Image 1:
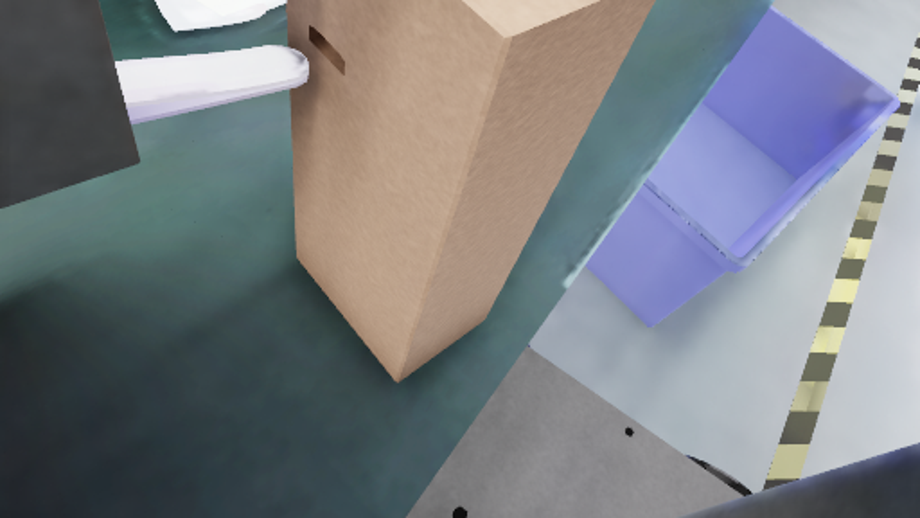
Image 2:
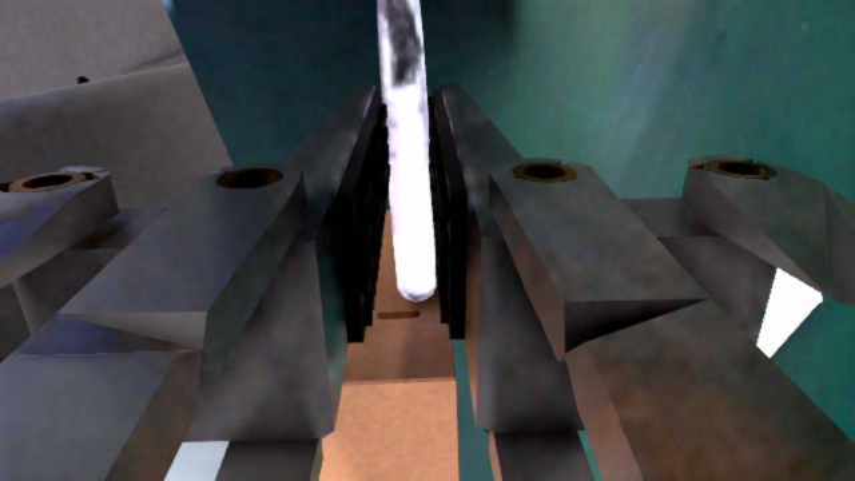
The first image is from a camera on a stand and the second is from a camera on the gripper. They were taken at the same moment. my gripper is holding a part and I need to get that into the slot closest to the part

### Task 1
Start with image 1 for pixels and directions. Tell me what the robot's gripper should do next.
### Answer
Swing the part's back end 8° down in the image and 8° farther from the camera, pivoting on its leading end. Twist it 2° clockwise, as seen from its back end. Shift the part 0.7 mm up in the image and 7.9 mm closer to the camera. Then guide it straight in.
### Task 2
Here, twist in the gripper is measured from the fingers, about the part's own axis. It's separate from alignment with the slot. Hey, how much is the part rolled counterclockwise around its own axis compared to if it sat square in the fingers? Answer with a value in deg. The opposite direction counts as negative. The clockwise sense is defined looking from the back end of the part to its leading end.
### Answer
2
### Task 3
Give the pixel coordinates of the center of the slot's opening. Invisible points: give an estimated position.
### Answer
(326, 49)
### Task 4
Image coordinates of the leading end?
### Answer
(303, 61)
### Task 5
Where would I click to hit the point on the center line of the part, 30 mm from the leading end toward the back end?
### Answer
(144, 87)
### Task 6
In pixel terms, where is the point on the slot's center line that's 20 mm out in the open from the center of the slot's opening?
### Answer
(225, 84)
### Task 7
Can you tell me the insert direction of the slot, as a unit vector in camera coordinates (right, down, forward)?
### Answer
[0.74, -0.47, 0.49]
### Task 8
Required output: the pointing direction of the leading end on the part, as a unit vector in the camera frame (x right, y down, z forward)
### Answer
[0.68, -0.36, 0.64]
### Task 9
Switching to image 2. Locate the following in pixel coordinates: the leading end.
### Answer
(417, 298)
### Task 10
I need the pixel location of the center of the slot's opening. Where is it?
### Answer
(398, 315)
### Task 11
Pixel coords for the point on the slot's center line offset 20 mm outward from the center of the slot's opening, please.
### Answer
(393, 245)
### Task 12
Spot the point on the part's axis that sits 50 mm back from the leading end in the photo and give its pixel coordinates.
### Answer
(406, 125)
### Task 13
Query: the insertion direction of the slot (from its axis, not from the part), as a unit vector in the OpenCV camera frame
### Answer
[0.04, 0.93, 0.37]
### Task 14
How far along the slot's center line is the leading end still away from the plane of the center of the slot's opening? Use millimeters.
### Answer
1.6 mm
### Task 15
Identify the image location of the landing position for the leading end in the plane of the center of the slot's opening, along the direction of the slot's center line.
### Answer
(417, 303)
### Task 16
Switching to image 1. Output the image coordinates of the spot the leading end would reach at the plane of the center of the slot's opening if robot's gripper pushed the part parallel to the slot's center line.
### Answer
(310, 58)
